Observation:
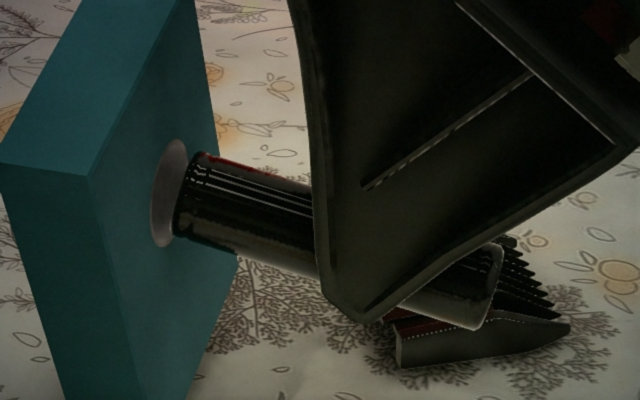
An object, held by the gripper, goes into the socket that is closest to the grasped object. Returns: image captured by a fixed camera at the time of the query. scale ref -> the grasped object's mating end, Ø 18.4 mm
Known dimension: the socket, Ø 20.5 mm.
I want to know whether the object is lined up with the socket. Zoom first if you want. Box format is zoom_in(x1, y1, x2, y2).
zoom_in(120, 80, 400, 360)
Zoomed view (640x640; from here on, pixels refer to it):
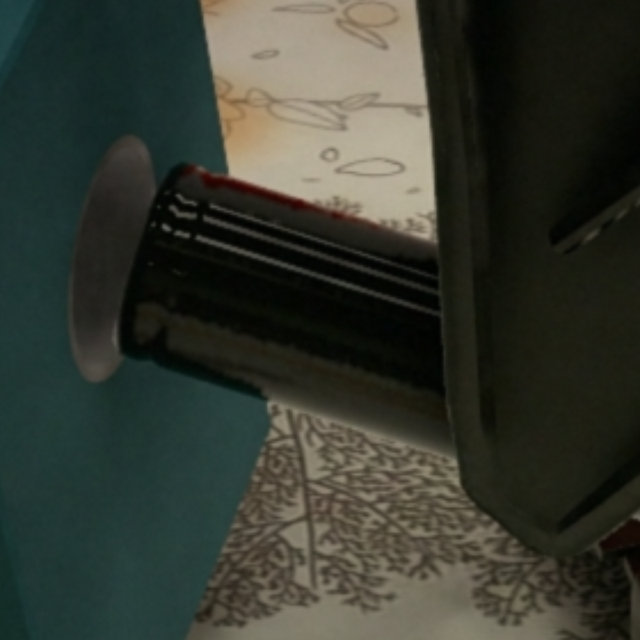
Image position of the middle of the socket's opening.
(113, 259)
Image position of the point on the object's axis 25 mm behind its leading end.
(406, 339)
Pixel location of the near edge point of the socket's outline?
(76, 253)
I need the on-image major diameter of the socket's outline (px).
225 px
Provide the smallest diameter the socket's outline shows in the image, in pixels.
73 px
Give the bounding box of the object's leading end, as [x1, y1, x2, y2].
[109, 158, 174, 352]
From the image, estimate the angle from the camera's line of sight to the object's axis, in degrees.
84°
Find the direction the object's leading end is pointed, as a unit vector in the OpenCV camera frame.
[-0.95, -0.30, 0.02]
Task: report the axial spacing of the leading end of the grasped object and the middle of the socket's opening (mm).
3 mm
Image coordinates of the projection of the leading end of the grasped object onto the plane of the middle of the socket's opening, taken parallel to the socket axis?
(108, 250)
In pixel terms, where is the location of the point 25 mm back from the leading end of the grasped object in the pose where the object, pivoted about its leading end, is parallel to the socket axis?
(407, 296)
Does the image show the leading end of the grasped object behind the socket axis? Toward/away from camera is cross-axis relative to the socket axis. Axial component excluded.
No
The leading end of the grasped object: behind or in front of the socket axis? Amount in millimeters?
In front, 2 mm
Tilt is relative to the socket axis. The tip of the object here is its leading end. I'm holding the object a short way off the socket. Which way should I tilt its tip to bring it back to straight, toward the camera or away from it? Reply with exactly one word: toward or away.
away
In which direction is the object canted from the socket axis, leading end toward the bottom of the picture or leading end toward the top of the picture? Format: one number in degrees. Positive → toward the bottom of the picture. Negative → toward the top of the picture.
-9
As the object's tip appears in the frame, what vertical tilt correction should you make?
Tip tilted down
